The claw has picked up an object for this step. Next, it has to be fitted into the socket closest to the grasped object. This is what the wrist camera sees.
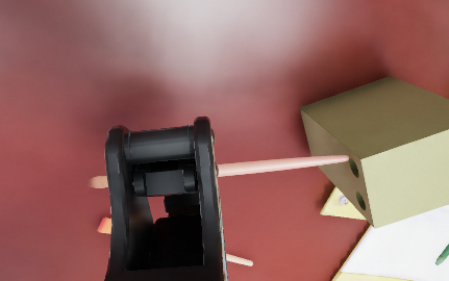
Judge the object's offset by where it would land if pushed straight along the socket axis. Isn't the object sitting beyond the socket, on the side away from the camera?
No

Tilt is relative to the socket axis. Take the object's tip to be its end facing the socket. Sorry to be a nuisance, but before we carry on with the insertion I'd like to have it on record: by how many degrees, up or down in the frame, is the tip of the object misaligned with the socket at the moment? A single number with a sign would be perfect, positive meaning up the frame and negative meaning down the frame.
-13.5°

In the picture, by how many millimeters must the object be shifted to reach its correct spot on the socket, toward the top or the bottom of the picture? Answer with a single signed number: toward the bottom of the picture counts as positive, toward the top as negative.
+4.5 mm
